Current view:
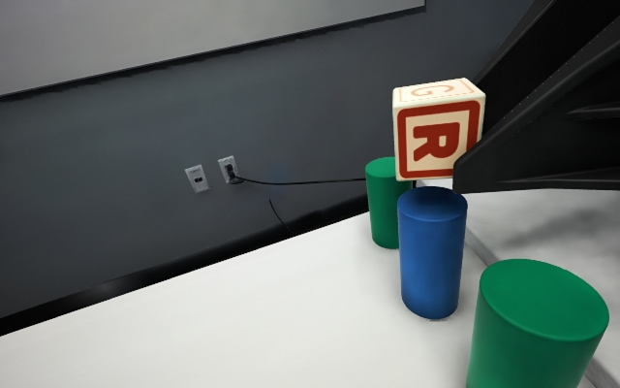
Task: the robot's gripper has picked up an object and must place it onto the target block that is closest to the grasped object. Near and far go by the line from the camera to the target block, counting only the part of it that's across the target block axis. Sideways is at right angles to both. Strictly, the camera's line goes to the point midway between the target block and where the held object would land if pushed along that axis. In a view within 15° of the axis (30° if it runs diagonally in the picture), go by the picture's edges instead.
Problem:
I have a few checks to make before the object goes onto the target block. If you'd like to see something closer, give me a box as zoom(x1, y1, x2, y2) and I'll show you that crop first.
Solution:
zoom(320, 70, 500, 250)
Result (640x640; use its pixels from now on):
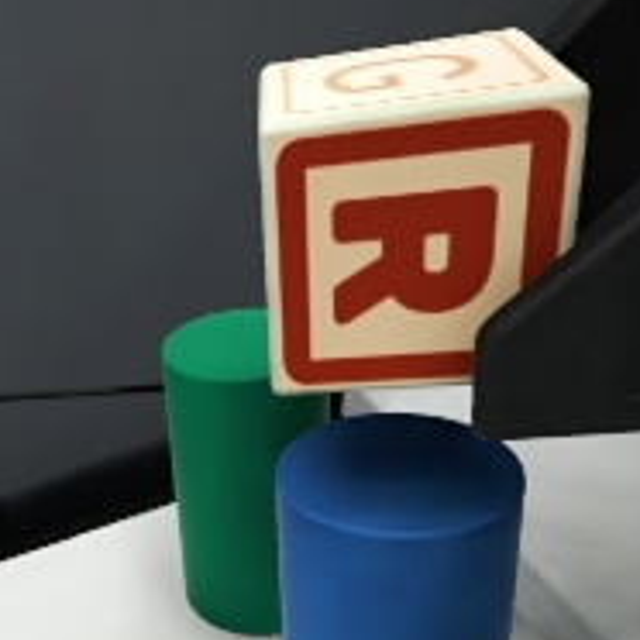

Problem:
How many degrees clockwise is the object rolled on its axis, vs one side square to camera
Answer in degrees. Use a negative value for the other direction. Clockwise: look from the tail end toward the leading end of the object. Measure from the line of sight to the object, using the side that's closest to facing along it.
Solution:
-5.9

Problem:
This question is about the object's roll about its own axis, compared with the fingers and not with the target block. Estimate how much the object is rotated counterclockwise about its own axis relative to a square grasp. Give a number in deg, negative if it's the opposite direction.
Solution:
-11.7

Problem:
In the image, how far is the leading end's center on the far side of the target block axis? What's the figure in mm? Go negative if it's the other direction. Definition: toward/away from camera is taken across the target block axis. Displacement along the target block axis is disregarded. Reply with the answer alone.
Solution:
-0.1

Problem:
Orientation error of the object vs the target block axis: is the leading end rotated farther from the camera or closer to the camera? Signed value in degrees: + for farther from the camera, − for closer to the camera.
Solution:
-0.6

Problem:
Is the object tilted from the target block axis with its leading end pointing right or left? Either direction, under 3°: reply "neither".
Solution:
neither
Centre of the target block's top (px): (395, 466)
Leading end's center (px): (395, 333)
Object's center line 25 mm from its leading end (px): (398, 112)
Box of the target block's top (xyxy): [274, 410, 525, 533]
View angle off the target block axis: 57.8°
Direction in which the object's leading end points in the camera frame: [0.19, 0.86, 0.47]
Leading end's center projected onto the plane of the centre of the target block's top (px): (393, 467)
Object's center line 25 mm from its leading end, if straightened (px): (400, 113)
